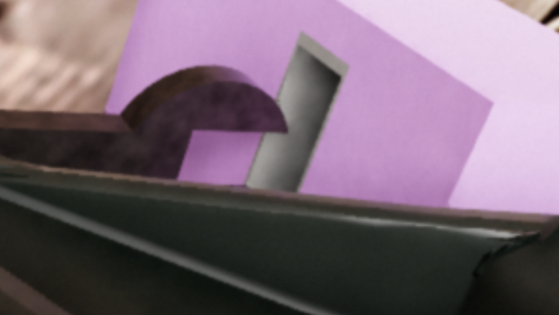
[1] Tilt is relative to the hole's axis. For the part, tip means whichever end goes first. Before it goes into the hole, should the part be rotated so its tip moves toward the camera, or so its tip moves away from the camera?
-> It should be rotated so its tip moves away from the camera.

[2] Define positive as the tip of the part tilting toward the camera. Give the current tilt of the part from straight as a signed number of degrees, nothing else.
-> 4
